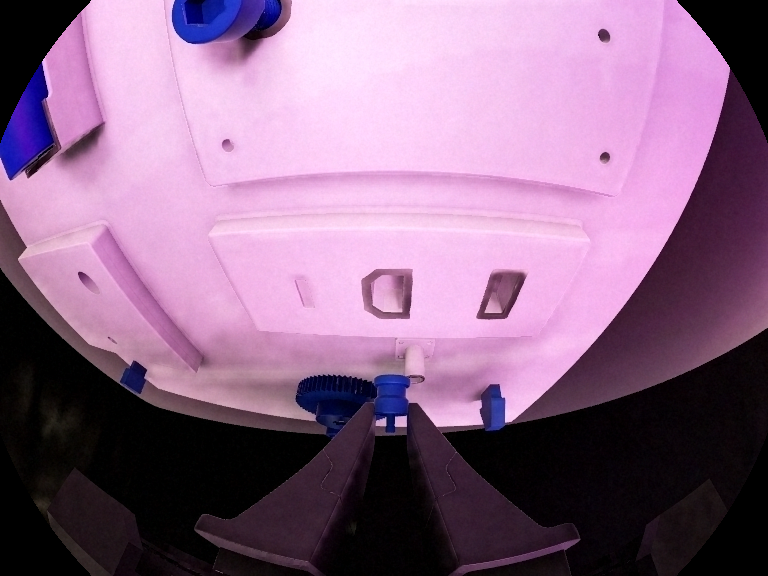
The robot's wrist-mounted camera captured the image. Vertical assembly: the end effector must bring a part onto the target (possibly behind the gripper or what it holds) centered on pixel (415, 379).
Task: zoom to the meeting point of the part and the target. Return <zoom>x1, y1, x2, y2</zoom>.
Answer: <zoom>330, 330, 450, 450</zoom>
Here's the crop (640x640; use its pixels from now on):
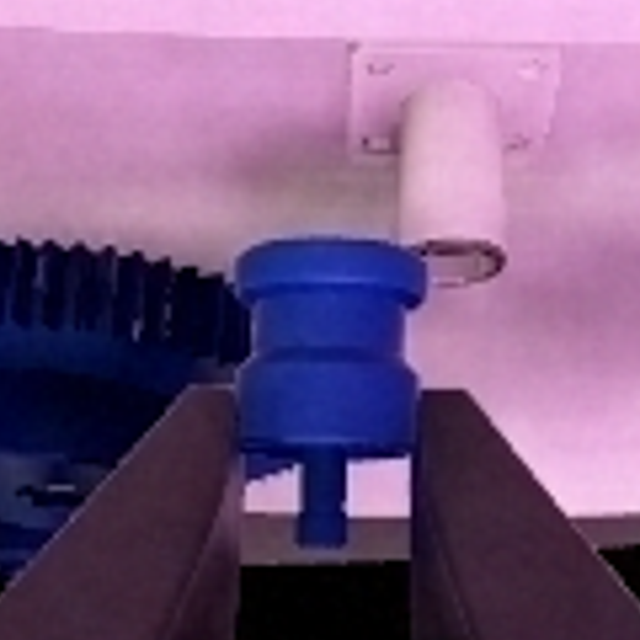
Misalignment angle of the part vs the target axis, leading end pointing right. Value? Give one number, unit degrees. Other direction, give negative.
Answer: 0
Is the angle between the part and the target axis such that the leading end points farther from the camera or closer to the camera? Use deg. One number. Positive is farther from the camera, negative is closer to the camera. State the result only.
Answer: -10
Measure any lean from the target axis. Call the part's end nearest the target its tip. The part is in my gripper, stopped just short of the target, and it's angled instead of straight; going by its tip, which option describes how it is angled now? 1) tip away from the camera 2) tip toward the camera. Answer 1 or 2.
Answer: 2
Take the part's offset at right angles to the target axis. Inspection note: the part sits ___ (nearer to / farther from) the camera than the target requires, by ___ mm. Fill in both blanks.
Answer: Nearer to, 6.0 mm
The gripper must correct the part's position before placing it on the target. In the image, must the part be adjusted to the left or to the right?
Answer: To the right
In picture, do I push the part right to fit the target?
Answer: Yes
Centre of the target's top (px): (453, 266)
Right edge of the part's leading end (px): (428, 259)
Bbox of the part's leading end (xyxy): [234, 233, 427, 280]
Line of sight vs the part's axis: 76°
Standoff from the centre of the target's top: 2.1 mm
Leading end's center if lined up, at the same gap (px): (454, 290)
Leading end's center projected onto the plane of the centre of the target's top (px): (332, 233)
